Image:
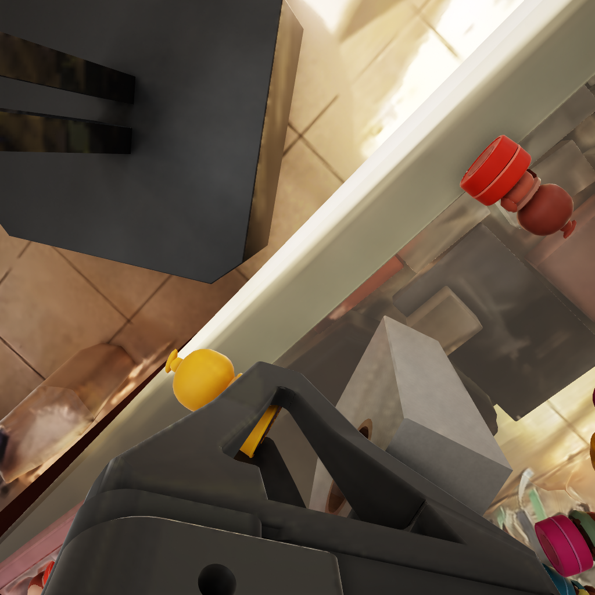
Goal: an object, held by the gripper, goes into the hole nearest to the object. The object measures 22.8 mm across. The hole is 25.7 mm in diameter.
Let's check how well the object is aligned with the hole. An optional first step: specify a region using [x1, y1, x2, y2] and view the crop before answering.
[130, 265, 460, 595]
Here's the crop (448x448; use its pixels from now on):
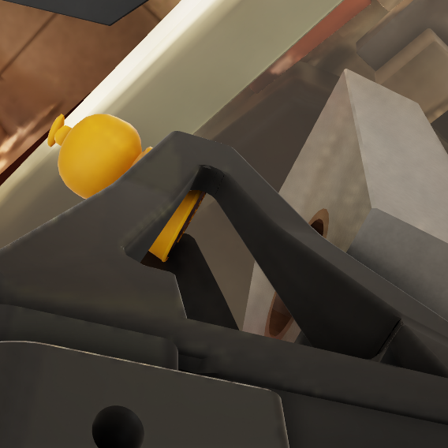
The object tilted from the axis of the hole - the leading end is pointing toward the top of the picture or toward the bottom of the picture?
down
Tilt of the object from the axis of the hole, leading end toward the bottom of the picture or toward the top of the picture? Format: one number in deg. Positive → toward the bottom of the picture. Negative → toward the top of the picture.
4.0
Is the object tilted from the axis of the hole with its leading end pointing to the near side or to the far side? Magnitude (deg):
near side, 4.0 deg
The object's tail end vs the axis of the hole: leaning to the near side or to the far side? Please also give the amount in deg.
far side, 4.0 deg
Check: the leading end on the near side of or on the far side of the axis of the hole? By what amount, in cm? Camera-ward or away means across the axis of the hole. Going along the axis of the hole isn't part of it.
near side, 0.18 cm
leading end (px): (193, 212)
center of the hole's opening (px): (295, 275)
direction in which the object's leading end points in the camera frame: [0.87, 0.48, -0.13]
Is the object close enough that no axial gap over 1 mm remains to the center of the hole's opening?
no
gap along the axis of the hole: 2.53 cm
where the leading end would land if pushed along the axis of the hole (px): (301, 267)
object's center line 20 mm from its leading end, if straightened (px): (108, 170)
